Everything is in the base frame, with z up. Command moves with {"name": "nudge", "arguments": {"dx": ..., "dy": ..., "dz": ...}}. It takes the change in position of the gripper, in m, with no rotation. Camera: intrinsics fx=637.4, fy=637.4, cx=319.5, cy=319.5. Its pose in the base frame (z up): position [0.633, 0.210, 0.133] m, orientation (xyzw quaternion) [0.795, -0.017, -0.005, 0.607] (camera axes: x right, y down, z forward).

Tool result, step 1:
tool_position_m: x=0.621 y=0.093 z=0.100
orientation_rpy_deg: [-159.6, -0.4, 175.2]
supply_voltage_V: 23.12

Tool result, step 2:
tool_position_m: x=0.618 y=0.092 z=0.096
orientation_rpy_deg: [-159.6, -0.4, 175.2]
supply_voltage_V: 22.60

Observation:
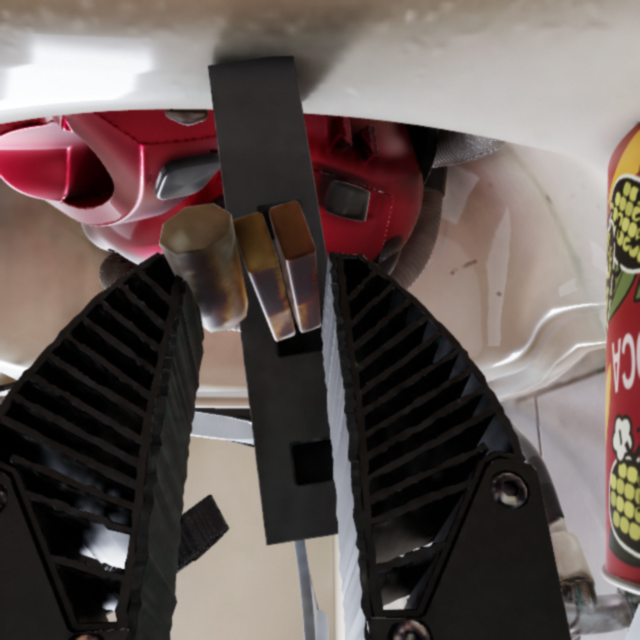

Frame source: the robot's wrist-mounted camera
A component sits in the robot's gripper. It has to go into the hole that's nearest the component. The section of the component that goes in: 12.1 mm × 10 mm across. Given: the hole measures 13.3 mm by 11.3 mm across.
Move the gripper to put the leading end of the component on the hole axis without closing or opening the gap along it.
{"name": "nudge", "arguments": {"dx": 0.000, "dy": 0.000, "dz": 0.000}}

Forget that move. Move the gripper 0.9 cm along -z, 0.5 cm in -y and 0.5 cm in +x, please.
{"name": "nudge", "arguments": {"dx": 0.005, "dy": -0.005, "dz": -0.009}}

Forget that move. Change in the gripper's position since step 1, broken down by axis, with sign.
x=-0.003 y=-0.001 z=-0.004
